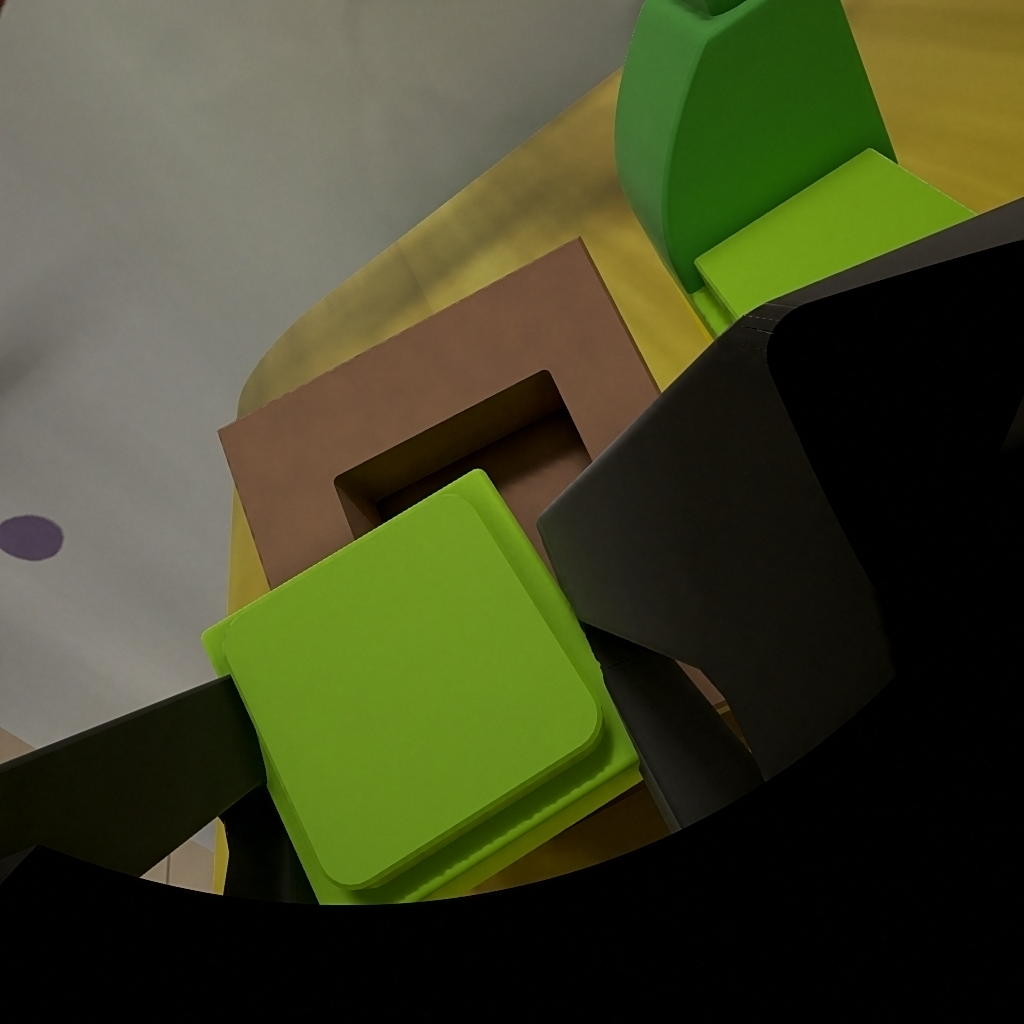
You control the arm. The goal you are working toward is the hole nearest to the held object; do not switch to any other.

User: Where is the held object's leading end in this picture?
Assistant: (457, 718)

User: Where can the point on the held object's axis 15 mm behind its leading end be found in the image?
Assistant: (425, 694)

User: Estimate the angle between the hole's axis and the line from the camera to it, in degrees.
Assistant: 20°

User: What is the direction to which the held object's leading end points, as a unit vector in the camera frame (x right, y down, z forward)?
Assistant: [0.14, 0.36, 0.92]

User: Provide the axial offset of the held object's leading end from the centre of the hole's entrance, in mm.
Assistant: 10.6 mm

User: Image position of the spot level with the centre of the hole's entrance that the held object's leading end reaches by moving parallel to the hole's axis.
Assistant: (484, 718)

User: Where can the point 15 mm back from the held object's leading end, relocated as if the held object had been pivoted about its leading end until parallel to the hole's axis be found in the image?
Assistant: (406, 718)

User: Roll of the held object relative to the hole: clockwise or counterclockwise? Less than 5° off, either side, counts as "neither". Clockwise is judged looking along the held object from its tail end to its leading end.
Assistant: counterclockwise

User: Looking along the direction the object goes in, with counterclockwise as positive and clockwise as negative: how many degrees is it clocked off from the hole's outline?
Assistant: 9°

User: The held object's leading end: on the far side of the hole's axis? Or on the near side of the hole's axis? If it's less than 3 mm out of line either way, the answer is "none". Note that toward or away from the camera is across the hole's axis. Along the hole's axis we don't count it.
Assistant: near side

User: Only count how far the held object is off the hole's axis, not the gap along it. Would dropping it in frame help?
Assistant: No

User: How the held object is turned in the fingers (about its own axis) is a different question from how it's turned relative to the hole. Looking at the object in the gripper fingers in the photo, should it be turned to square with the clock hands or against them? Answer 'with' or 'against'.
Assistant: with

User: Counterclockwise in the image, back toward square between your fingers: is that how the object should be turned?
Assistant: No

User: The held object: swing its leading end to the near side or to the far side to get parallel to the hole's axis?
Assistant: near side

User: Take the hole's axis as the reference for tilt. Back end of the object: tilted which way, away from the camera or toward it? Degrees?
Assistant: Toward the camera, 4°

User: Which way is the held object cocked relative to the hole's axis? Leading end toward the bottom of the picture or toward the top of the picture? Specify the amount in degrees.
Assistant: down, 10°

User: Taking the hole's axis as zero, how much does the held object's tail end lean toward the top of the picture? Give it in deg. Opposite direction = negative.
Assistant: 10
